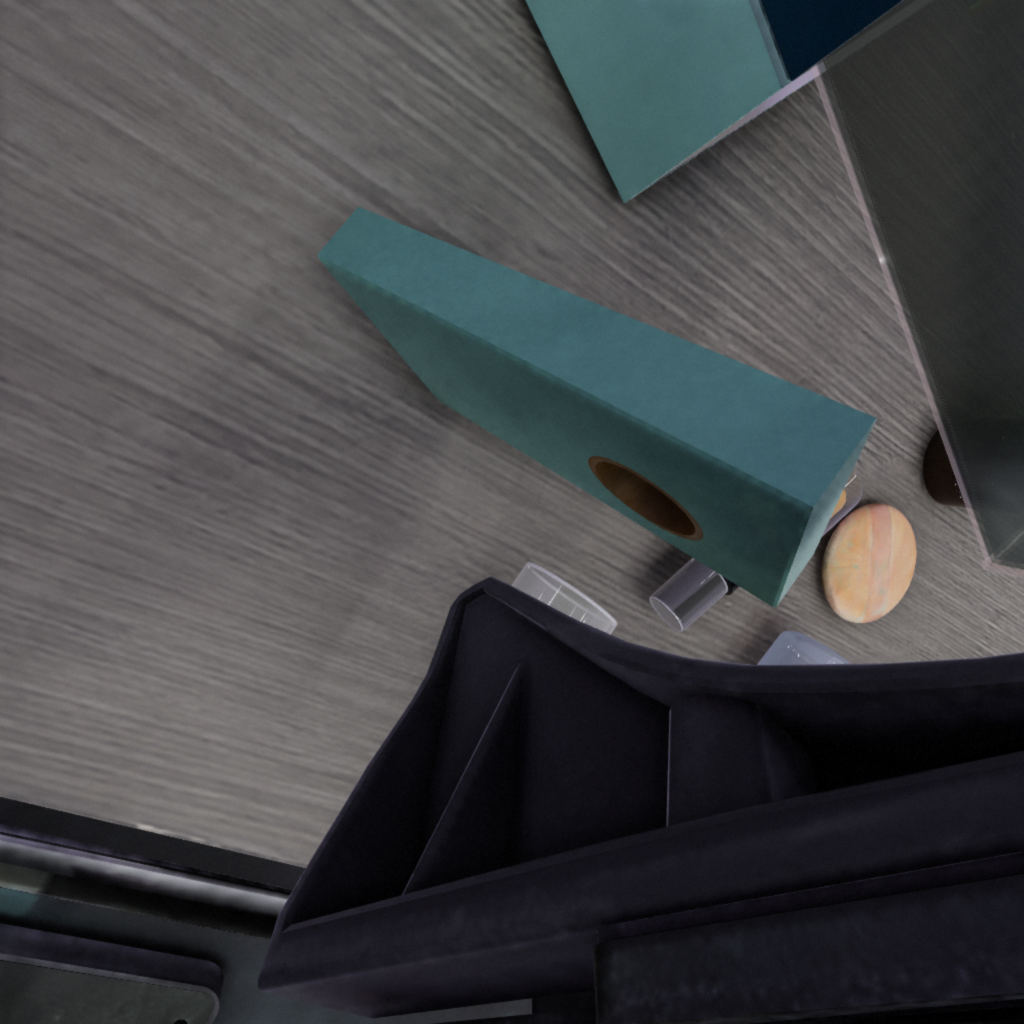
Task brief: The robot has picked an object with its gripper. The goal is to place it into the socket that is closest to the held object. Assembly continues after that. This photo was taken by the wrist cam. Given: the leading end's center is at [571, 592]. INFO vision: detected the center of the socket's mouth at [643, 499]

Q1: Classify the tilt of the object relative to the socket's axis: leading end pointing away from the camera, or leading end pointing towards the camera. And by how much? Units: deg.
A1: Away, 4°

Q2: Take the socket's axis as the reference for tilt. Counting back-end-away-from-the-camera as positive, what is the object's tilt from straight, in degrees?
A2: -4 degrees

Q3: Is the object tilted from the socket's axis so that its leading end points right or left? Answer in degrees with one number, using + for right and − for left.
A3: -3

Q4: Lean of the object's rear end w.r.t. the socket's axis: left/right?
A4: Right

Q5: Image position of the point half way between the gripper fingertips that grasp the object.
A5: [541, 611]

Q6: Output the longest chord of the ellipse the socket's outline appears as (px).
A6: 121 px

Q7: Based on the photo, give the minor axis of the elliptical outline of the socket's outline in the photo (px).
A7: 29 px

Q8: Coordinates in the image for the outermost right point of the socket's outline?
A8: [693, 534]

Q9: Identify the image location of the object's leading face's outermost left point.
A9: [527, 562]

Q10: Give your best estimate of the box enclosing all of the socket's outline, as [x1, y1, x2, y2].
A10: [594, 461, 695, 535]

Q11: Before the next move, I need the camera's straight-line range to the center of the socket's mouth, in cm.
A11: 13.9 cm

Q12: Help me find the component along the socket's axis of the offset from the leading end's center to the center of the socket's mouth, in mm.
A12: 28.4 mm

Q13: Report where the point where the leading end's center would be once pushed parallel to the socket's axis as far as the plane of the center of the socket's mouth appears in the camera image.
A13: [641, 499]

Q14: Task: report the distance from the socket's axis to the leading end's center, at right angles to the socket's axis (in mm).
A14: 1.7 mm
